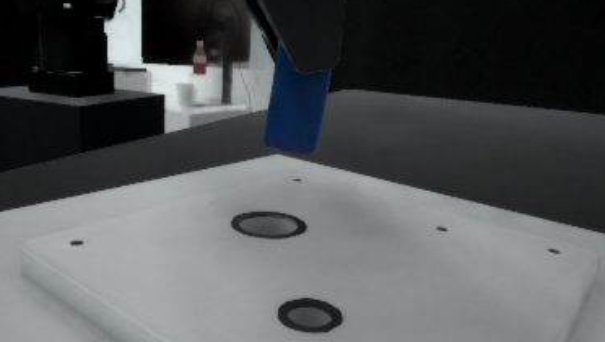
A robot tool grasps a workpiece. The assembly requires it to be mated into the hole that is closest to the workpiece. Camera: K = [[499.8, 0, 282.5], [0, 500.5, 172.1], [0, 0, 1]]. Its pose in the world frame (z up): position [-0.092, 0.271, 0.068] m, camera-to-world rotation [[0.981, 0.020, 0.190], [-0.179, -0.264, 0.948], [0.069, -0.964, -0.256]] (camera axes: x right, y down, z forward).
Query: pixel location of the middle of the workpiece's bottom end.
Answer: (289, 147)

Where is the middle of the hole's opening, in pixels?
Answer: (268, 224)

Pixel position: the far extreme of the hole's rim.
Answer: (269, 214)

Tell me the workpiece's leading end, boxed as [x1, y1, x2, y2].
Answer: [262, 141, 316, 154]

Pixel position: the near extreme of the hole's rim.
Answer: (267, 235)

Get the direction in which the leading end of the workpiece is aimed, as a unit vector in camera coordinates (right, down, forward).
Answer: [-0.17, 0.96, 0.22]

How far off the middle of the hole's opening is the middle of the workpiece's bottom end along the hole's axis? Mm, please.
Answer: 21.3 mm

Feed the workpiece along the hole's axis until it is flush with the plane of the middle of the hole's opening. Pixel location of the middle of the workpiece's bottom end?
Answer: (284, 216)

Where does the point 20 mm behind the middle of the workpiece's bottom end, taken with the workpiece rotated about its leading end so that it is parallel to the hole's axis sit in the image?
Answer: (294, 78)

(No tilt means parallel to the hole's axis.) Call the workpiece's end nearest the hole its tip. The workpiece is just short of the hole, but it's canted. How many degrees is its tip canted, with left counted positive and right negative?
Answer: +6°

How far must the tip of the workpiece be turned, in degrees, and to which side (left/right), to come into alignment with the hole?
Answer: 6 degrees, right

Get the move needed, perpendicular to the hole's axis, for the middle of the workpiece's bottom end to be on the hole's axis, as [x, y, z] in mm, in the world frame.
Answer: [-6.1, -6.8, 0.0]

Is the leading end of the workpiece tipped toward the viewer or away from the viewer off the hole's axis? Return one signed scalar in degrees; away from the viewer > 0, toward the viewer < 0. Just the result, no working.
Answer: -2

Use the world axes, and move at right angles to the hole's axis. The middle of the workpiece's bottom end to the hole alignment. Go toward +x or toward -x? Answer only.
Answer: -x

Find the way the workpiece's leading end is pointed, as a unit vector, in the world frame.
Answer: [-0.11, -0.01, -0.99]

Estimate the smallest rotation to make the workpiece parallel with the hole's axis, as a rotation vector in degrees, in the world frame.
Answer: [1, -6, 0]

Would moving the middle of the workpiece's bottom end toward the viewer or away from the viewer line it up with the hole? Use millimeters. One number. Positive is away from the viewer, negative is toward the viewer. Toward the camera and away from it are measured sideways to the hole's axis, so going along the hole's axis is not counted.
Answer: -7.9

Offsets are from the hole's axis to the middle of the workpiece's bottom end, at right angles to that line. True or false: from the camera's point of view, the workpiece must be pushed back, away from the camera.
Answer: False
